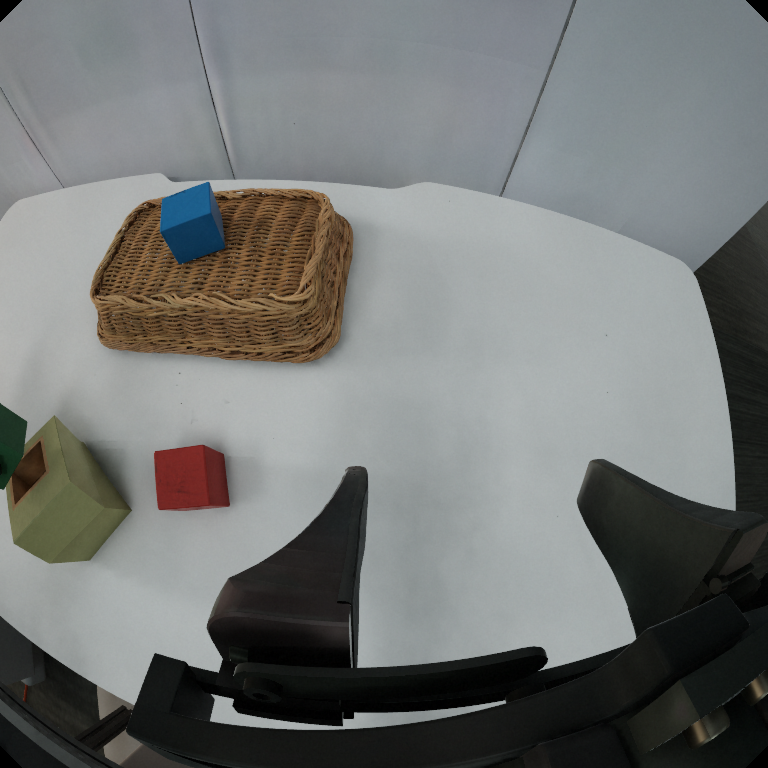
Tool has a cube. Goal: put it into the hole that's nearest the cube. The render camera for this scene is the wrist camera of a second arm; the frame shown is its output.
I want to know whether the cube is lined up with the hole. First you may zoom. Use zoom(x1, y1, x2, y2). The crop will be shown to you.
zoom(0, 430, 130, 560)
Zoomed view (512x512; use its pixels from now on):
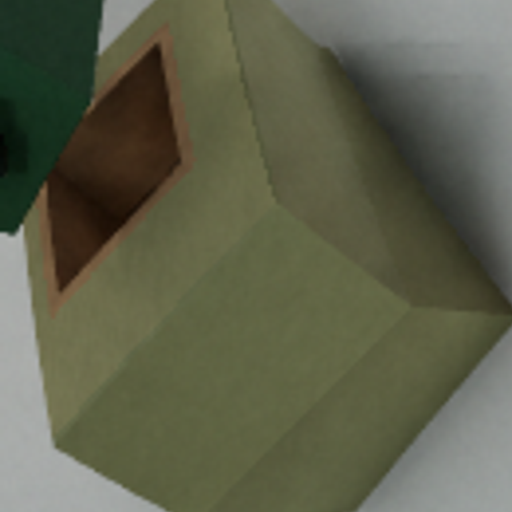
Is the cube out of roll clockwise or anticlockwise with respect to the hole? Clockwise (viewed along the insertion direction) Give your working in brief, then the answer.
Across its leading end, its midline runs from (22, 166) to (102, 30)
Matched to the hole, that would run from (21, 177) to (103, 20)
So it's rolled about 10° clockwise
Answer: Clockwise
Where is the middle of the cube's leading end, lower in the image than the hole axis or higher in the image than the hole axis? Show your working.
Leading end at (59, 100), hole at (107, 163)
Gap along the axis ≈ 20.5 mm
Pushed straight in, it lands at (116, 149)
Its miss has a component of 16.0 px toward the top of the picture
Scale that way ≈ 3.89 px/mm
Offset = 16.0 / 3.89 = 4.1 mm
Answer: Higher
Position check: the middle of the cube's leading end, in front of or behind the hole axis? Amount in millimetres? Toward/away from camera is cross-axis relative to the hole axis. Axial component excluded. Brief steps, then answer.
Leading end at (59, 100), hole at (107, 163)
Gap along the axis ≈ 20.5 mm
Pushed straight in, it lands at (116, 149)
Its miss has a component of 0.8 px toward the viewer
Scale that way ≈ 1.8 px/mm
Offset = 0.8 / 1.8 = 0.4 mm
Answer: In front, 0.4 mm
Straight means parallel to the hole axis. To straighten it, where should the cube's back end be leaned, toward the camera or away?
It should be leaned toward the camera.
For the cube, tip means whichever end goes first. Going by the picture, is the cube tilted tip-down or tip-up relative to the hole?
tip-up
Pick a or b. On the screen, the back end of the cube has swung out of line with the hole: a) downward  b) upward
a
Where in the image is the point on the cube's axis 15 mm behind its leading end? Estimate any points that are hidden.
(10, 70)
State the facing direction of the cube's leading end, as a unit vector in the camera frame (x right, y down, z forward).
[0.32, 0.53, 0.79]
